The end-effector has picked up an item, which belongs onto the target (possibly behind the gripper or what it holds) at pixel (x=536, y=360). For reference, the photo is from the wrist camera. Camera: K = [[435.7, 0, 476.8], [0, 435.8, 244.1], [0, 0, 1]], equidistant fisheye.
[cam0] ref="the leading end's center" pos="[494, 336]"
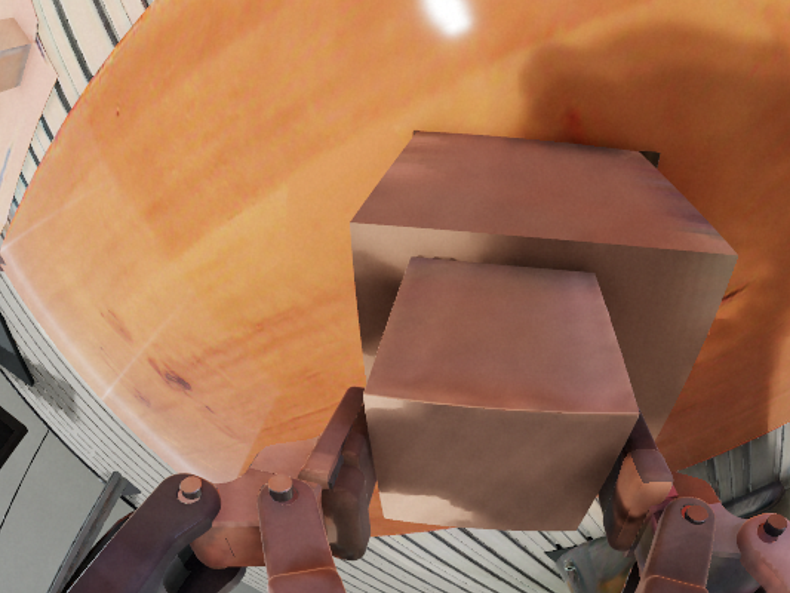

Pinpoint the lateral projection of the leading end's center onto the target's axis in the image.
[536, 362]
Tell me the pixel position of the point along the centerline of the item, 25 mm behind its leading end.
[493, 388]
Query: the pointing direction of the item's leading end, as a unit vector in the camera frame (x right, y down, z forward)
[0.05, -0.47, 0.88]
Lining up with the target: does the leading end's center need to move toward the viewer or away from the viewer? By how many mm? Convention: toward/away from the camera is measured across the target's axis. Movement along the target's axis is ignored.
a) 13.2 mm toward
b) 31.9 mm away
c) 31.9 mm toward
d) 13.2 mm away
d
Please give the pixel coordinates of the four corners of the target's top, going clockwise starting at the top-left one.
[348, 221], [739, 254], [655, 441], [372, 426]
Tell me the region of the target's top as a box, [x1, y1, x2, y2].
[348, 221, 739, 441]
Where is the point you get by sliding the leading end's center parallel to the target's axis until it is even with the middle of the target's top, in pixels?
[494, 334]
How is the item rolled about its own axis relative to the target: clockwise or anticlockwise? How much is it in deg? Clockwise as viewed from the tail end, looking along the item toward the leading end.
clockwise, 1°
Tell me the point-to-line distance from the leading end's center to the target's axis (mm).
19.6 mm
